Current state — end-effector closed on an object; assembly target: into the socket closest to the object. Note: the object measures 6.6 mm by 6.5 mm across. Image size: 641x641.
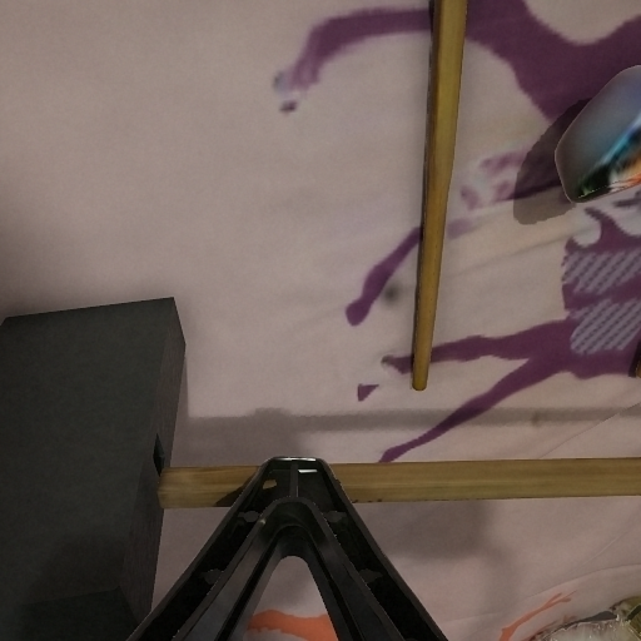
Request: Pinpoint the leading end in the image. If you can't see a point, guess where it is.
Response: (160, 488)
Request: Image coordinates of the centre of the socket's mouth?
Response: (159, 457)
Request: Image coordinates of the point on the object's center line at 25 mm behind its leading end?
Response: (276, 485)
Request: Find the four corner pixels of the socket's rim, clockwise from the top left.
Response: (157, 431), (165, 456), (161, 483), (152, 458)
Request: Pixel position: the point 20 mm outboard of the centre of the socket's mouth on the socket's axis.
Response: (244, 444)
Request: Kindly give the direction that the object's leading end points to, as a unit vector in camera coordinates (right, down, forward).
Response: [-1.00, 0.00, -0.06]
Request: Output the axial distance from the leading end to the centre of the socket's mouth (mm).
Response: 2.2
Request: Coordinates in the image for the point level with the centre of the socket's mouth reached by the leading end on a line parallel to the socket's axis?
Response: (150, 489)
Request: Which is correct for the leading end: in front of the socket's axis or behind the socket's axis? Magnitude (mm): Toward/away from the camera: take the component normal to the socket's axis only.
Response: 9.8 mm in front
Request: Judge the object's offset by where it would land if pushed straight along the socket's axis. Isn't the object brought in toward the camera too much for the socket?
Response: Yes
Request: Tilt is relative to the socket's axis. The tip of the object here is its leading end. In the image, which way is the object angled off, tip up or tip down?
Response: Tip up
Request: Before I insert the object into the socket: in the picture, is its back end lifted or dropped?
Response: Dropped
